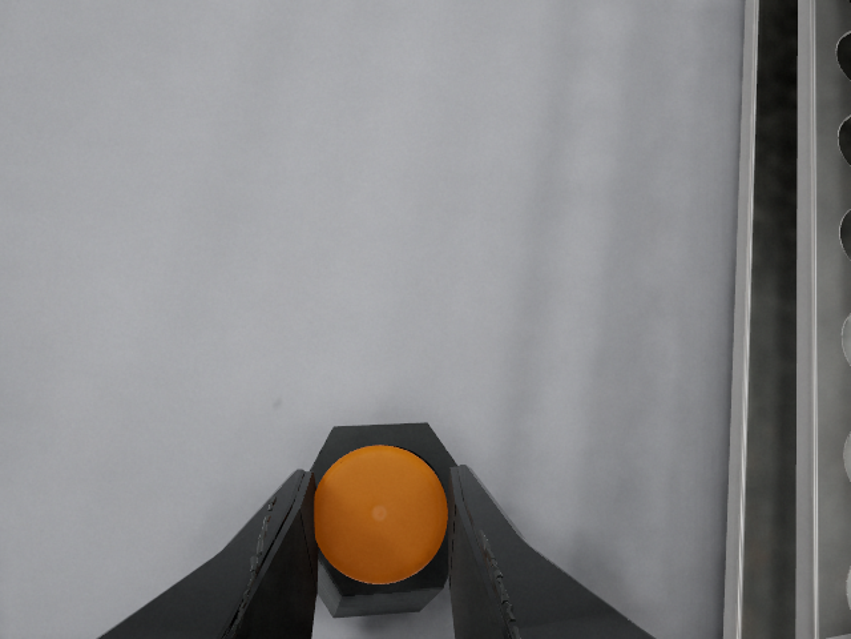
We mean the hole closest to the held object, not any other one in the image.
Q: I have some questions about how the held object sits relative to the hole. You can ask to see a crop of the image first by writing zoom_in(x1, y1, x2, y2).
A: zoom_in(180, 279, 540, 639)
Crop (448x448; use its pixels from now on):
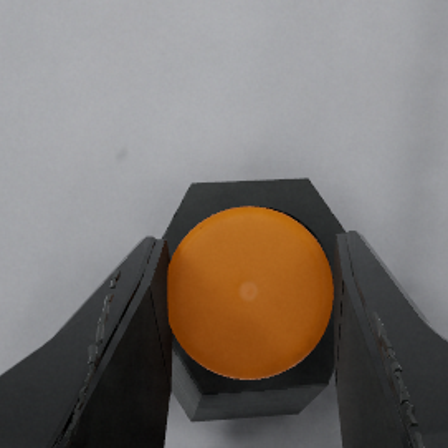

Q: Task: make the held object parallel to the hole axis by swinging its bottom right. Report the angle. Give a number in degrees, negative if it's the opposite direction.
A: -8

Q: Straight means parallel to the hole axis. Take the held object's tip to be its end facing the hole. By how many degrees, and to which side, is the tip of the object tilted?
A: 8° to the right

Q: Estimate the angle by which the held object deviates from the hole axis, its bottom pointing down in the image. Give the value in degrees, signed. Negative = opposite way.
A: -10

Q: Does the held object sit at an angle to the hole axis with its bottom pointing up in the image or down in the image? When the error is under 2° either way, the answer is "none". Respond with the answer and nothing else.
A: up

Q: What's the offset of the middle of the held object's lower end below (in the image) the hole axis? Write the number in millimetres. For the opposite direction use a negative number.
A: +5.2

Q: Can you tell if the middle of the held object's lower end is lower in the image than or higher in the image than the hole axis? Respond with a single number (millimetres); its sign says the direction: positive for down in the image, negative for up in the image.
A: +5.2

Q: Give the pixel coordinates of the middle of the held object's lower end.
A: [252, 294]

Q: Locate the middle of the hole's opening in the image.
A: [257, 280]

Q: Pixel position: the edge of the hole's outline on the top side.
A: [259, 206]

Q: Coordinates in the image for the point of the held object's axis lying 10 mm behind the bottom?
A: [248, 291]

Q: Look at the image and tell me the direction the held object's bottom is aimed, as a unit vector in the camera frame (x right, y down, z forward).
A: [0.00, 0.24, 0.97]

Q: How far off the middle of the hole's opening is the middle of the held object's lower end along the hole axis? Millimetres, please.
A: Hard to tell when looking along the axis: about 6 to 24 mm. A side view would settle it.

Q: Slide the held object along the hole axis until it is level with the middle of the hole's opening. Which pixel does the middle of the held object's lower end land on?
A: [242, 317]
